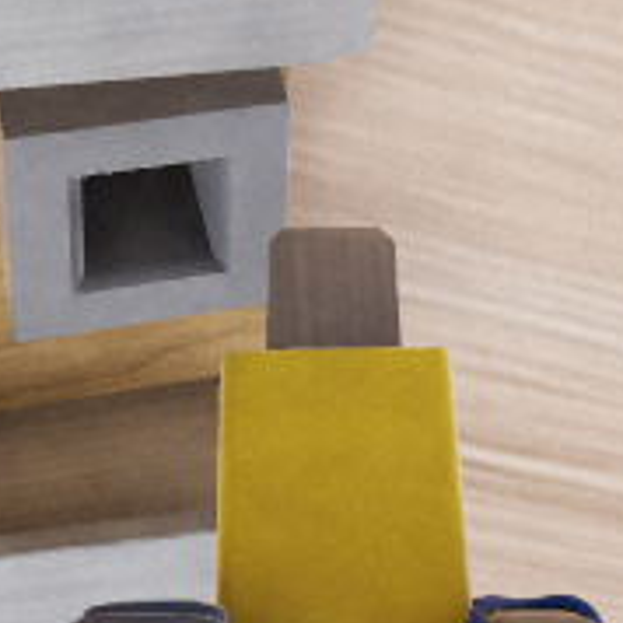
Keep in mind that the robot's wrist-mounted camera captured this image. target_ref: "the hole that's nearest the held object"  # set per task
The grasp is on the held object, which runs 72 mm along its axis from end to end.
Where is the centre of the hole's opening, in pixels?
(150, 225)
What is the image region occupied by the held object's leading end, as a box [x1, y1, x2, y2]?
[272, 221, 386, 301]
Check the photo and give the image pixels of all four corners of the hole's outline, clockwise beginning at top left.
(73, 180), (226, 159), (224, 268), (77, 290)
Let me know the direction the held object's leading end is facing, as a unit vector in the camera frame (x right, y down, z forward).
[-0.07, -0.59, 0.80]
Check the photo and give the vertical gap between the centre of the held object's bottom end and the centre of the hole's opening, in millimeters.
12.5 mm
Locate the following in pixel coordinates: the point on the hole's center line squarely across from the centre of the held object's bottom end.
(172, 316)
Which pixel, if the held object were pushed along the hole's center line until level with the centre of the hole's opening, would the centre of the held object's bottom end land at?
(300, 174)
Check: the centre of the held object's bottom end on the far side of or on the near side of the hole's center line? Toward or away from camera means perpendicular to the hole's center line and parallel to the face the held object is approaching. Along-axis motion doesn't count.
Near side
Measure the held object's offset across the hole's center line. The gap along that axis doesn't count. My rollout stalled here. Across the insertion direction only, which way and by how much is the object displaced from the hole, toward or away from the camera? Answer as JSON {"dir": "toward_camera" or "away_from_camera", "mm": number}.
{"dir": "toward_camera", "mm": 0.9}
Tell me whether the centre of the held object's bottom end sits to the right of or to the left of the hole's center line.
Right
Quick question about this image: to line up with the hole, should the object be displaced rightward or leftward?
It should be displaced leftward.
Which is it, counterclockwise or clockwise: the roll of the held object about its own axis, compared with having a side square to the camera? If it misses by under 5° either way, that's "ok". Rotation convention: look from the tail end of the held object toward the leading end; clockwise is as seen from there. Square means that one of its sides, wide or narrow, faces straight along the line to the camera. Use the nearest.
ok
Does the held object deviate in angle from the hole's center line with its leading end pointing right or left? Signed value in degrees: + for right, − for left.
11.9
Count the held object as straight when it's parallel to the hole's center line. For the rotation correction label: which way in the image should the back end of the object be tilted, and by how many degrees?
Right, 11.9°
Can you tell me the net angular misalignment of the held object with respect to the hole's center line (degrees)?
12.0°
